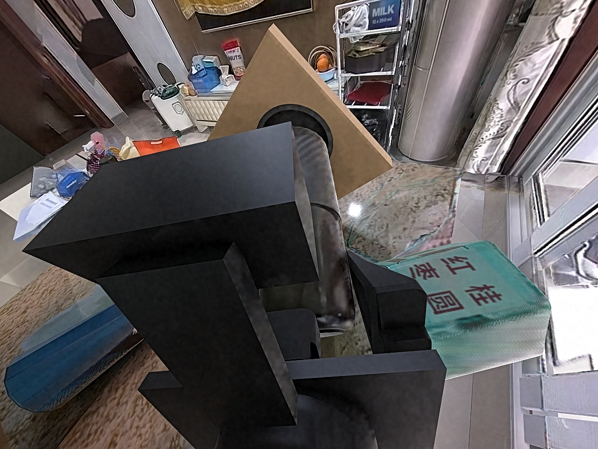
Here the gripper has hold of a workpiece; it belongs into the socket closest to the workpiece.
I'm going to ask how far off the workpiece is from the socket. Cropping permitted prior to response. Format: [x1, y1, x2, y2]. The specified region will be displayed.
[70, 10, 410, 350]
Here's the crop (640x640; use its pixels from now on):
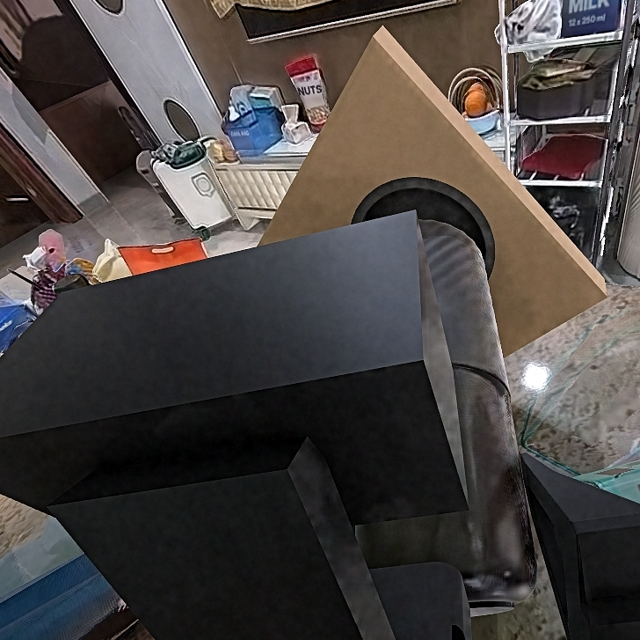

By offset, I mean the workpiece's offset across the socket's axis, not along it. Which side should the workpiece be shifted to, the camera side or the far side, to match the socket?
The far side, 2.0 mm.

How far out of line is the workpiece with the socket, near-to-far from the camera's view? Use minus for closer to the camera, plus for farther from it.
-2.0 mm

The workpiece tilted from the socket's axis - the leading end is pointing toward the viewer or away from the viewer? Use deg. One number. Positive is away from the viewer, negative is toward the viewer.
-1

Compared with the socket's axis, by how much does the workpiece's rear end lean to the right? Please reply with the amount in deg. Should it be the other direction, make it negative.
13

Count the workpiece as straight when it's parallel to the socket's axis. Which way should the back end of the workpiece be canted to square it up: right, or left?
It should be canted left.

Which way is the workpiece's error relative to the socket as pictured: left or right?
Right

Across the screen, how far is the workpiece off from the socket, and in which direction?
2.9 mm to the right
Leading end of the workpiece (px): [419, 279]
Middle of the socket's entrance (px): [421, 254]
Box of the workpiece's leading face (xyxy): [353, 218, 484, 325]
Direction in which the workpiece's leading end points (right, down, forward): [-0.07, -0.85, 0.53]
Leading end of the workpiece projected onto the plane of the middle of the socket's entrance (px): [426, 253]
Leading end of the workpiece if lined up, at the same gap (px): [414, 280]
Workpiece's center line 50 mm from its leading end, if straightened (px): [404, 336]
